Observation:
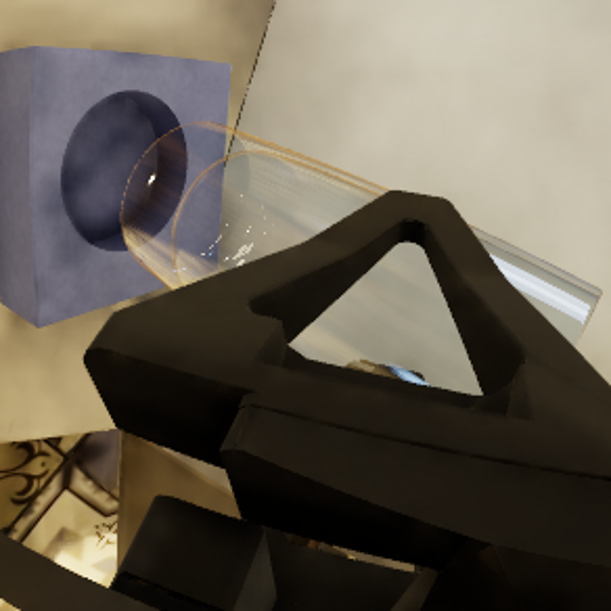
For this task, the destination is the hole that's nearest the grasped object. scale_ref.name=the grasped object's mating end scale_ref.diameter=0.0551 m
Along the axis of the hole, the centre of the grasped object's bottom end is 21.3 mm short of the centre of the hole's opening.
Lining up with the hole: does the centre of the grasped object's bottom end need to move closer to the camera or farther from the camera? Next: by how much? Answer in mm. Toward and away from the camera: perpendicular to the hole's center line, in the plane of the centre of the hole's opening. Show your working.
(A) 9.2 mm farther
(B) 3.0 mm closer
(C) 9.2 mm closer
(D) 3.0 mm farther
Leading end at (186, 198), hole at (130, 172)
Gap along the axis ≈ 21.3 mm
Pushed straight in, it lands at (145, 188)
Its miss has a component of 19.1 px farther from the camera
Scale that way ≈ 2.08 px/mm
Offset = 19.1 / 2.08 = 9.2 mm
So: C

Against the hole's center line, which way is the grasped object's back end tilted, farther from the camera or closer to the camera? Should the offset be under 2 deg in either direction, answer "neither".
Closer

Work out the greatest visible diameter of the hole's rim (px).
163 px

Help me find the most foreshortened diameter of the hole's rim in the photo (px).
124 px

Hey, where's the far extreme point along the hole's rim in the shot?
(184, 184)

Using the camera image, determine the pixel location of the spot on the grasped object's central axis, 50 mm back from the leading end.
(296, 260)

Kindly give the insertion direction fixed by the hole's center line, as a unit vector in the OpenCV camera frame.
[-0.80, -0.26, 0.54]

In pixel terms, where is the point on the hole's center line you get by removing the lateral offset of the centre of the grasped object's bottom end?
(171, 180)
